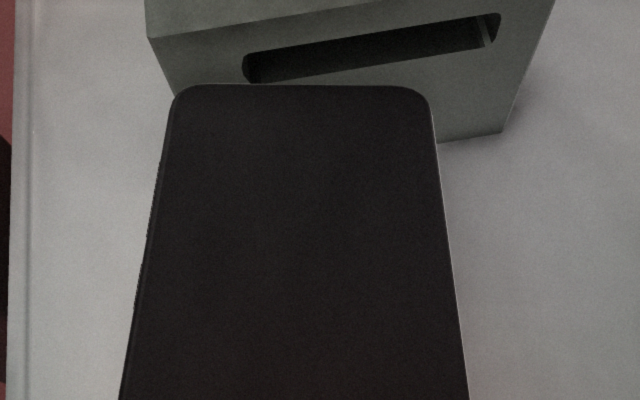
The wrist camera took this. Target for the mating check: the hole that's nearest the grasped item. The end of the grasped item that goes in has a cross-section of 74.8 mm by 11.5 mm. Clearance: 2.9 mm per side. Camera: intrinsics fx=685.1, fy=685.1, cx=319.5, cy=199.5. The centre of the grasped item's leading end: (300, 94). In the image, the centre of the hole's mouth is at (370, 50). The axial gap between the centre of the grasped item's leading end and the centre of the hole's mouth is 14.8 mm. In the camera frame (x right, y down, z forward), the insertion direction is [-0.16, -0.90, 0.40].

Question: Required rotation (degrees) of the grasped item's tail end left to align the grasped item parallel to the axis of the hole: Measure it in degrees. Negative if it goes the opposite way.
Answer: -7
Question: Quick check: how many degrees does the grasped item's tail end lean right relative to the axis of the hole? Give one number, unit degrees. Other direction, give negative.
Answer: -7
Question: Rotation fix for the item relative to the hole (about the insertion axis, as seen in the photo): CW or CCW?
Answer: CCW
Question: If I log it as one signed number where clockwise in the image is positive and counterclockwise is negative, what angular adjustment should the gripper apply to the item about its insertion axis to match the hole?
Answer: -5°
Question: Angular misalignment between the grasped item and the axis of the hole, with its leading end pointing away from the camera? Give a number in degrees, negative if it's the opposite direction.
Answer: 14
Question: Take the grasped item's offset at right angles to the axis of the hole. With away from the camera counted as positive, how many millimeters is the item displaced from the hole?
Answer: -7.2 mm
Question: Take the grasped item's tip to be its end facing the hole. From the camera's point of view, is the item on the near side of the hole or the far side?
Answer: The near side.
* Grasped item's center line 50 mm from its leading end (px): (298, 236)
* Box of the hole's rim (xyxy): [237, 11, 503, 86]
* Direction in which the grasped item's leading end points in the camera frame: [-0.01, -0.80, 0.59]
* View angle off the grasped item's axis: 45°
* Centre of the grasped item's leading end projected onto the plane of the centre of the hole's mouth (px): (293, 53)
